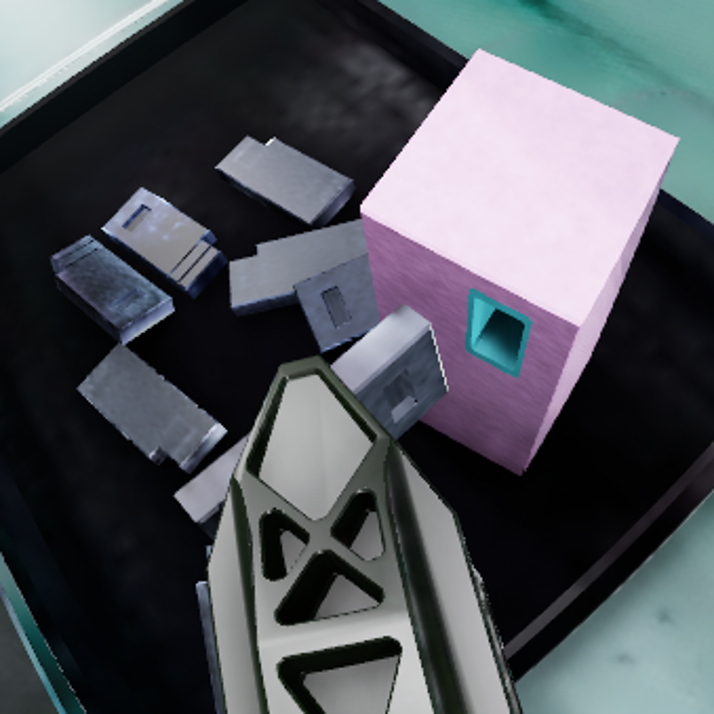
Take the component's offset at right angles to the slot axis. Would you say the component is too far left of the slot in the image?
Yes
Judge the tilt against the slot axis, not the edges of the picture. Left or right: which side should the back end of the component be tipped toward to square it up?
Right
